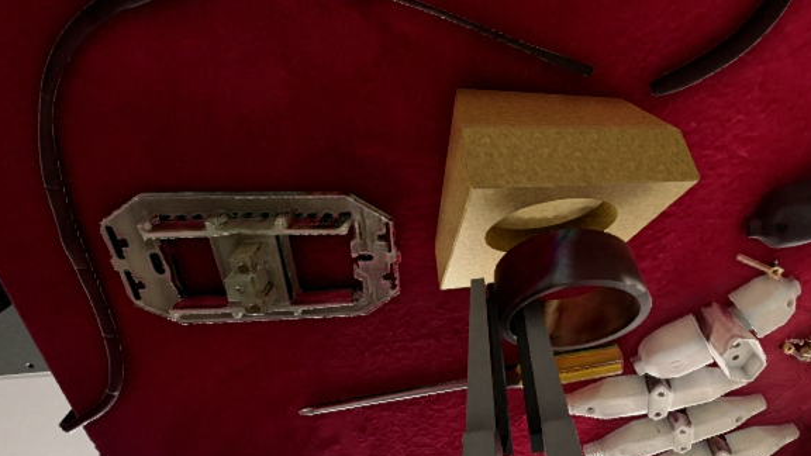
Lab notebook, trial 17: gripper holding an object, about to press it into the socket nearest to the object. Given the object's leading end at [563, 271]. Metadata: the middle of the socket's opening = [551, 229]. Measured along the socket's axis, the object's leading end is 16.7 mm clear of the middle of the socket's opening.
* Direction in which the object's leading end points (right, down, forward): [-0.12, -0.74, 0.66]
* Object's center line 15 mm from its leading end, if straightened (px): [575, 318]
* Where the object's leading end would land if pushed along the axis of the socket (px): [552, 223]
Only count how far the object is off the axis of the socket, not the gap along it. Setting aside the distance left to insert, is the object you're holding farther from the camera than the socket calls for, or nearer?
Nearer
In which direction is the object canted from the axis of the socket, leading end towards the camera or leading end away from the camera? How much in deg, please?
Away, 17 deg
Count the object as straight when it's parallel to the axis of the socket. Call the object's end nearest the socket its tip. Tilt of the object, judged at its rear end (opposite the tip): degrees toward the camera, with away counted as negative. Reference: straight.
17°
